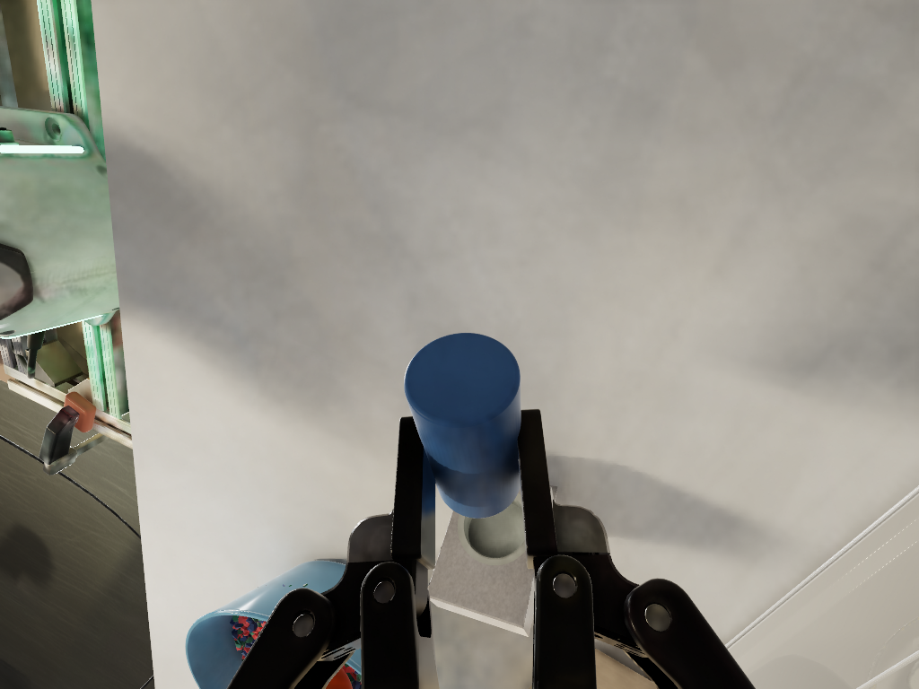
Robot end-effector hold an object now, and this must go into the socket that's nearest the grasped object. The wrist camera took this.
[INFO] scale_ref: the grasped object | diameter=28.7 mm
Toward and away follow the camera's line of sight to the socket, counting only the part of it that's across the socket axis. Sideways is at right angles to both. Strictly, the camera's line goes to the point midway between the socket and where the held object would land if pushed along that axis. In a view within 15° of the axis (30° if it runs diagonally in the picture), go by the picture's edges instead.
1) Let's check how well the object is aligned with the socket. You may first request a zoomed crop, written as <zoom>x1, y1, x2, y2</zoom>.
<zoom>270, 260, 660, 650</zoom>
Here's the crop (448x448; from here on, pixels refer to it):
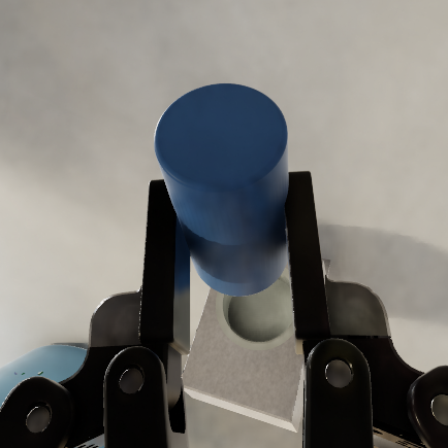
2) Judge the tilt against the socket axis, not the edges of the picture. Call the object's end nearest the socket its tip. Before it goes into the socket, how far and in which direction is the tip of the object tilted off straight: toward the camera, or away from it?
2° away from the camera
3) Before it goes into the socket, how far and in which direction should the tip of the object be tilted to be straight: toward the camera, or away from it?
2° toward the camera
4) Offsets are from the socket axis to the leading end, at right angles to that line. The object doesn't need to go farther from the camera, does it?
Yes, it does.
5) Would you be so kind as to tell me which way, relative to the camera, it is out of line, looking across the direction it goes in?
Toward the camera
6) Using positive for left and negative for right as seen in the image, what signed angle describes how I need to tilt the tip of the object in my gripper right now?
-6°
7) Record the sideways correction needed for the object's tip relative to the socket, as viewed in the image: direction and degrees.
Right, 6°
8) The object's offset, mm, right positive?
1.7 mm
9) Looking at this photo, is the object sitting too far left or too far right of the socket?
It's sitting too far right.
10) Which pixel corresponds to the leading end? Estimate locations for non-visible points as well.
(240, 248)
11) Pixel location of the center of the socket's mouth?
(259, 302)
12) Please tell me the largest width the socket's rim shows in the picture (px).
76 px
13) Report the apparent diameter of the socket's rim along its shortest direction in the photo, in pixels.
73 px
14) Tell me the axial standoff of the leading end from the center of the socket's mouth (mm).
63.5 mm
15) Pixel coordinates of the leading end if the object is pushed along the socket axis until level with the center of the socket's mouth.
(271, 319)
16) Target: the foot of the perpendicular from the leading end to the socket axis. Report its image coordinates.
(225, 229)
